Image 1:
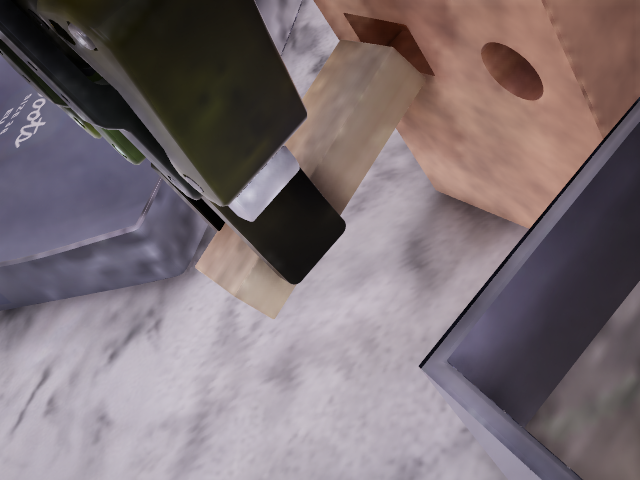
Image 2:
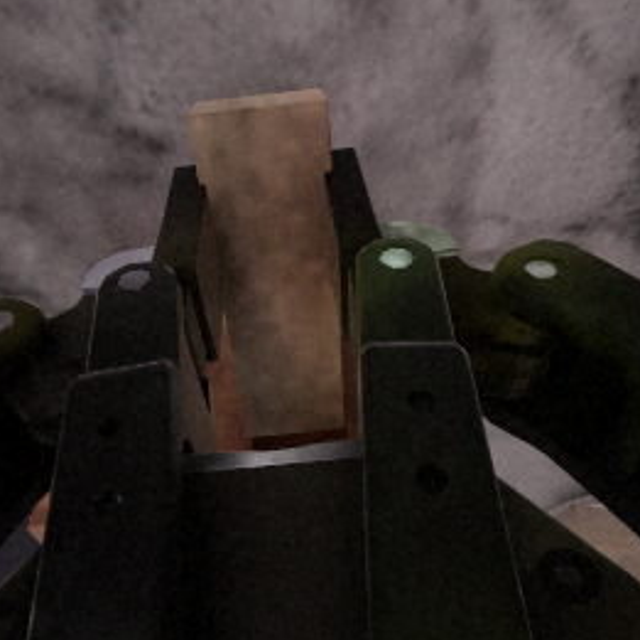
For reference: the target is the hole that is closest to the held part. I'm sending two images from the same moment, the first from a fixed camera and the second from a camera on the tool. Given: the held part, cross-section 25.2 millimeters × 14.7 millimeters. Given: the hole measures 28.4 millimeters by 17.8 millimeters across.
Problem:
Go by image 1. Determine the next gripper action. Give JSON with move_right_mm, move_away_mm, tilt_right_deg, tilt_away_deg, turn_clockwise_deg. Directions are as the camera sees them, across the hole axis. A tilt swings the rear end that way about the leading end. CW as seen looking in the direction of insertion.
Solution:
{"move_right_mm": -1.7, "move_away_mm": -0.5, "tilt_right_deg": -11, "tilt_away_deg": -6, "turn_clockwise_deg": 4}

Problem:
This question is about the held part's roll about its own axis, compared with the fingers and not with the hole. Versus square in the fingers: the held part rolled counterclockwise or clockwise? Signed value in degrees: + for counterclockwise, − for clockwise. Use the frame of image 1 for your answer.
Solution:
1

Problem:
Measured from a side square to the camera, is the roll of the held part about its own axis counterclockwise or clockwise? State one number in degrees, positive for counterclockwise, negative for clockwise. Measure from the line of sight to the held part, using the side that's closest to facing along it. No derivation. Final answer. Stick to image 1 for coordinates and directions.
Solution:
-33
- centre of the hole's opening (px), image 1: (388, 43)
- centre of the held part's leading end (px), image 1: (382, 58)
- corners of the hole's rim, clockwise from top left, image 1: (342, 12), (406, 24), (435, 76), (372, 60)
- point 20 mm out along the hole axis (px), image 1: (339, 94)
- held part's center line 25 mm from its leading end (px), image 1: (333, 135)
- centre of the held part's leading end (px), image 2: (294, 416)
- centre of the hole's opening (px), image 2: (297, 429)
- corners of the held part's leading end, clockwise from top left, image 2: (248, 404), (338, 395), (344, 429), (247, 438)
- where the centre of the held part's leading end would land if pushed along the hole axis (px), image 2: (295, 424)
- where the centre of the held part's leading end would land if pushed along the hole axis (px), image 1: (391, 48)

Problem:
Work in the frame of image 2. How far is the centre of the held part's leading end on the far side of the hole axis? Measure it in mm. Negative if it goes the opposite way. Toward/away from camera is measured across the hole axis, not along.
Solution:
1.7
